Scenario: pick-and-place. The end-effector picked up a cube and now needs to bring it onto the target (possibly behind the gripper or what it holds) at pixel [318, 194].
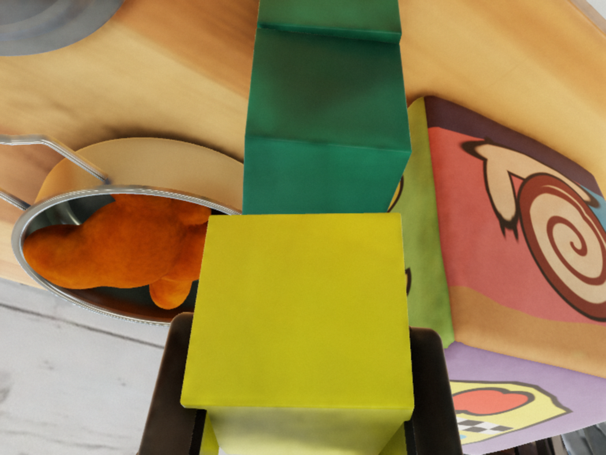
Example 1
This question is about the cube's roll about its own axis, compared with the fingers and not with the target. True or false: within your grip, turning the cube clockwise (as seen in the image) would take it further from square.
False
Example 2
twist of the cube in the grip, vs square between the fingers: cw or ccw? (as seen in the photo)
ccw
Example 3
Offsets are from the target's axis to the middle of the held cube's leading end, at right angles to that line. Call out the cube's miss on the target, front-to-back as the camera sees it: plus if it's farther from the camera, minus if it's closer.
-3.6 mm
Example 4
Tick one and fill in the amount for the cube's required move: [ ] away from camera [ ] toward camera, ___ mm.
Away from camera, 3.6 mm
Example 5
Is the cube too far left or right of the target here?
left
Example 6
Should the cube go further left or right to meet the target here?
right
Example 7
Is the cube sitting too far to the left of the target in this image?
Yes
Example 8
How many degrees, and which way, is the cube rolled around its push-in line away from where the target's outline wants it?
11° counterclockwise.
